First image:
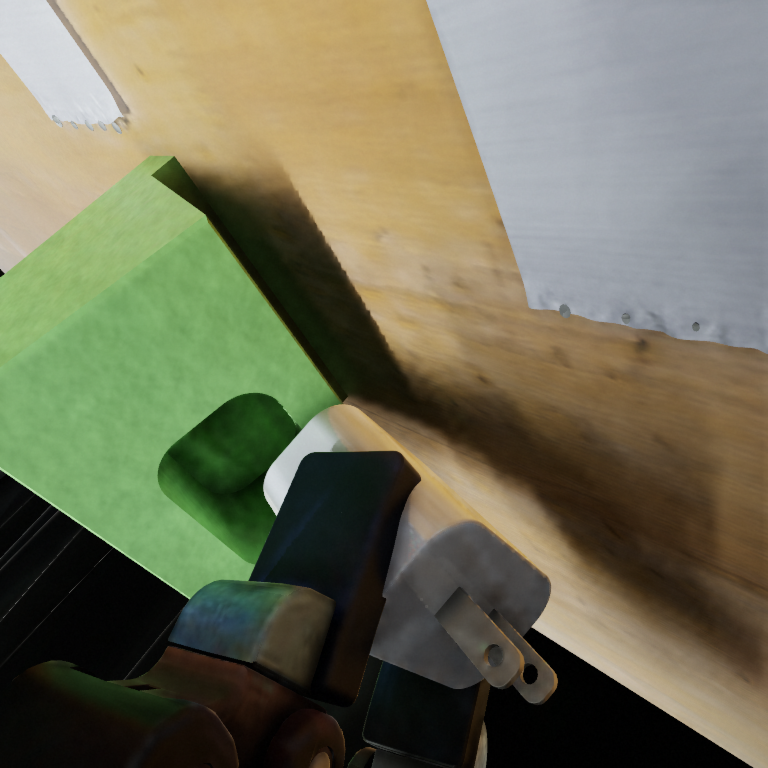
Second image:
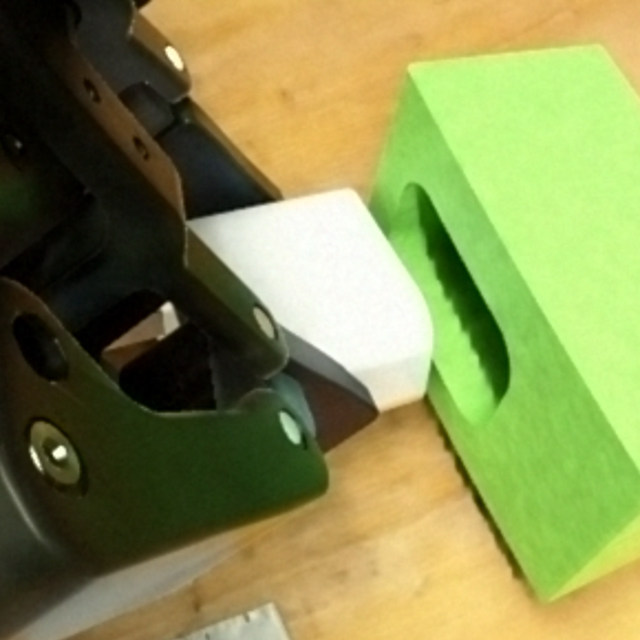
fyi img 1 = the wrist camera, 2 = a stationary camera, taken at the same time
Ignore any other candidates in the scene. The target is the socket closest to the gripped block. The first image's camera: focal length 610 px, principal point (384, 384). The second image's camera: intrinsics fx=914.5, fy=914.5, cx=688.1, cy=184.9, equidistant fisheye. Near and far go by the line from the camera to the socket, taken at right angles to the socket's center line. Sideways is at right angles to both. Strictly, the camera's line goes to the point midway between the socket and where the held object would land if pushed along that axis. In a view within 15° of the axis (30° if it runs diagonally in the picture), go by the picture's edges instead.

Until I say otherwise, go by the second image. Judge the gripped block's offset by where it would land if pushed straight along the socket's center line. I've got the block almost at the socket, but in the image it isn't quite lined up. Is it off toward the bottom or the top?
top
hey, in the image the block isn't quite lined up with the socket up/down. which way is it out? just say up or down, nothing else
up
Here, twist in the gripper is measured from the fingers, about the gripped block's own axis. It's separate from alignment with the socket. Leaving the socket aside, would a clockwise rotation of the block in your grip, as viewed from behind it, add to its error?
No
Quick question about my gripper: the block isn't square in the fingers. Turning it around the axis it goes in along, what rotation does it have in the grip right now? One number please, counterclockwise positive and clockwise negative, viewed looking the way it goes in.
8°
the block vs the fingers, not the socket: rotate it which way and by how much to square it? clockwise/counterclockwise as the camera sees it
clockwise, 8°
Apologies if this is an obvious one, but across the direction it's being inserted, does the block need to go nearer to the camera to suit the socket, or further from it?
nearer
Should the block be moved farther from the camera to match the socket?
No
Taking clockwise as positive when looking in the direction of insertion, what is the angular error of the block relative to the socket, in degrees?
-11°
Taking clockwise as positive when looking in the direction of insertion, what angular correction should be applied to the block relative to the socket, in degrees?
11°
